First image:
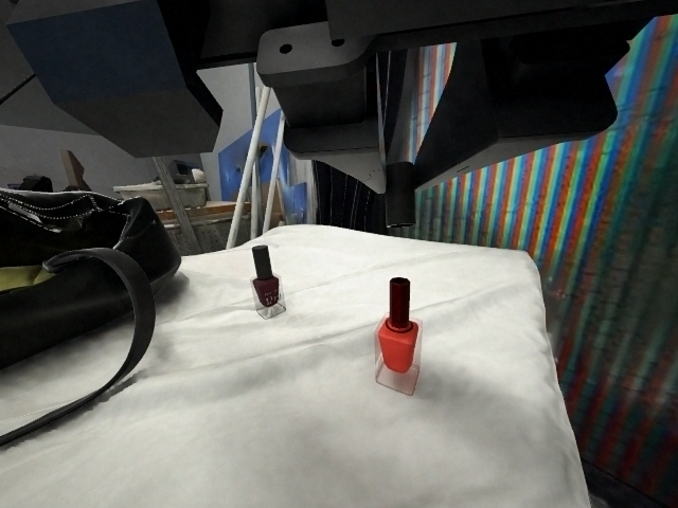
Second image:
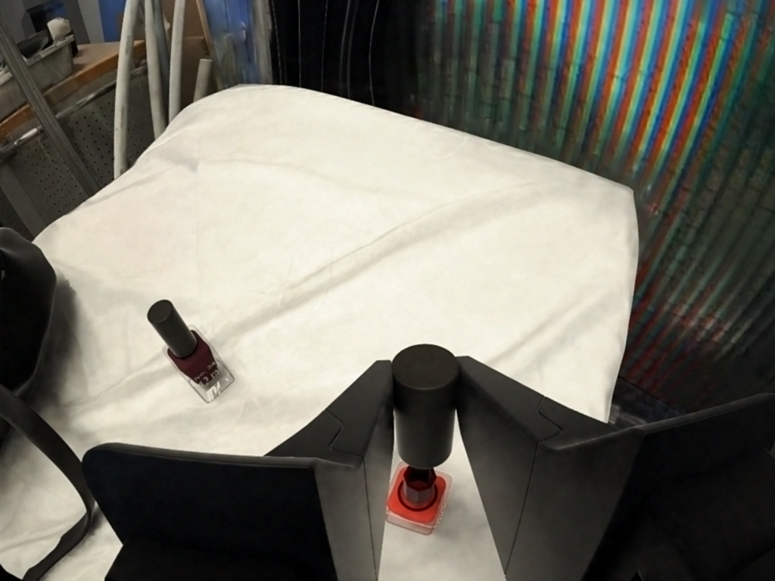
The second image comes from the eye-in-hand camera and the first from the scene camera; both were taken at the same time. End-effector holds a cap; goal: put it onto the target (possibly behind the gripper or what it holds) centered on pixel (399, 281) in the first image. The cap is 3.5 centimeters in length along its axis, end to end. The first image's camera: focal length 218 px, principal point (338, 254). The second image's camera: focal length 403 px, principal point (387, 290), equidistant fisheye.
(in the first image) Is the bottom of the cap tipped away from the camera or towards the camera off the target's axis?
Towards

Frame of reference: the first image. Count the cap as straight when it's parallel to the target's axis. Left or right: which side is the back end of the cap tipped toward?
Left

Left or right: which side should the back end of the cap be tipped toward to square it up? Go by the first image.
Right

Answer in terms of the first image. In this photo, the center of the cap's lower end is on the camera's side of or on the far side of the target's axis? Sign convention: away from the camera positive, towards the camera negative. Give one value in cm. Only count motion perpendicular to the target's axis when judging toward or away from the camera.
0.06

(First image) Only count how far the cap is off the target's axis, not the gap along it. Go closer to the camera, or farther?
Closer.
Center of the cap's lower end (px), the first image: (401, 225)
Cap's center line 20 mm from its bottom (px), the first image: (399, 191)
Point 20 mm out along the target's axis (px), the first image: (400, 250)
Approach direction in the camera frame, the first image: [0.07, 0.95, 0.30]
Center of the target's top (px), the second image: (420, 476)
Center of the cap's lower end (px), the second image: (424, 446)
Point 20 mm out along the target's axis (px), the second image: (422, 461)
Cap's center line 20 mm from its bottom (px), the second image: (424, 403)
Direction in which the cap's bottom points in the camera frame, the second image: [0.06, 0.84, 0.53]
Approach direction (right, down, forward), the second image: [0.04, 0.65, 0.76]
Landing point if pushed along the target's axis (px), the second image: (420, 474)
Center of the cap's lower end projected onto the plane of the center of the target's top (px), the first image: (400, 280)

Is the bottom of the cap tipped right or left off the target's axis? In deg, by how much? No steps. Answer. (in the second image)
1° right
